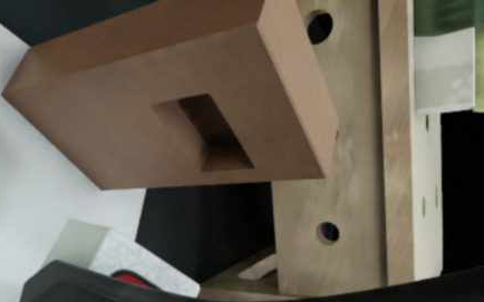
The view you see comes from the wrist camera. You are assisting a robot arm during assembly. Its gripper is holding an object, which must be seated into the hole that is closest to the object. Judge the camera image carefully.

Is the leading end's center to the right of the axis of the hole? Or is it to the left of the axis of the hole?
Left
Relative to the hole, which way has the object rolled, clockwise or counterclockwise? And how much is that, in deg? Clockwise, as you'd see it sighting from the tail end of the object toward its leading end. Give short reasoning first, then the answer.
Across its leading end, its midline runs from (88,220) to (177,277)
Matched to the hole, that would run from (95,222) to (170,275)
So it's rolled about 9° counterclockwise
Answer: 9° counterclockwise
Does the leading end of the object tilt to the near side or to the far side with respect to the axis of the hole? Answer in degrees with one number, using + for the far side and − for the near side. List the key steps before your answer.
If it were straight, the object would be seen about 70° from end-on
It's seen about 82° from end-on
Its tail end leans 82 - 70 = 12° to the far side, so its leading end points to the near side
Answer: -12
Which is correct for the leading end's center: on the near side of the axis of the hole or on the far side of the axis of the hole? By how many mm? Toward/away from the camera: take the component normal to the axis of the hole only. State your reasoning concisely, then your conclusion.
Leading end at (136,251), hole at (204,137)
Gap along the axis ≈ 51.8 mm
Pushed straight in, it lands at (189,109)
Its miss has a component of 21.3 px to the near side
Scale that way ≈ 1.87 px/mm
Offset = 21.3 / 1.87 = 11.4 mm
Answer: 11.4 mm to the near side
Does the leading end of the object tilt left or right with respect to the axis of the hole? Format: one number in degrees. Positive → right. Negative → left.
7
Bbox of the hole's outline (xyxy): [149, 92, 255, 172]
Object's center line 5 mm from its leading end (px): (128,267)
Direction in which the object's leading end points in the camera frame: [0.44, -0.87, 0.21]
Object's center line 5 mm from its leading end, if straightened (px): (130,267)
